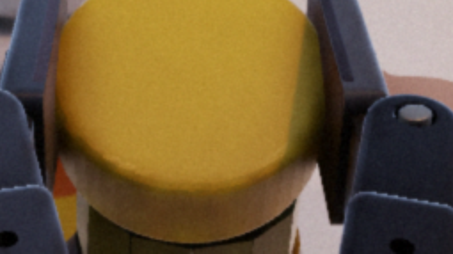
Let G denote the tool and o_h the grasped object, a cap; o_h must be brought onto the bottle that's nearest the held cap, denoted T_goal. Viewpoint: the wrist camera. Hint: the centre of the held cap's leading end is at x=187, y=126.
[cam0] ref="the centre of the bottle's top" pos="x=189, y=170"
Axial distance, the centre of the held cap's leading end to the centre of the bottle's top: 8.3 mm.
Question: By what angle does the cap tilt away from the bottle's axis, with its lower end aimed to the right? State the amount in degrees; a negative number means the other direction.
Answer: 0
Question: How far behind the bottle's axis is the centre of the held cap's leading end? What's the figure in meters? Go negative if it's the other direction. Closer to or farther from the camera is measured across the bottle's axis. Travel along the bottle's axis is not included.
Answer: 0.000
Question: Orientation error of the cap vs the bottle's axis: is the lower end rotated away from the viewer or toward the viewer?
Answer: away
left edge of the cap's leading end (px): x=56, y=118
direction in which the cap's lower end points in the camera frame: [0.00, 0.69, 0.72]
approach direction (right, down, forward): [-0.02, 0.90, 0.44]
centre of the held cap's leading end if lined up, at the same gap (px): x=191, y=127
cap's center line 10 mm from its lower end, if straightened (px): x=189, y=73
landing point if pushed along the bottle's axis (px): x=185, y=168
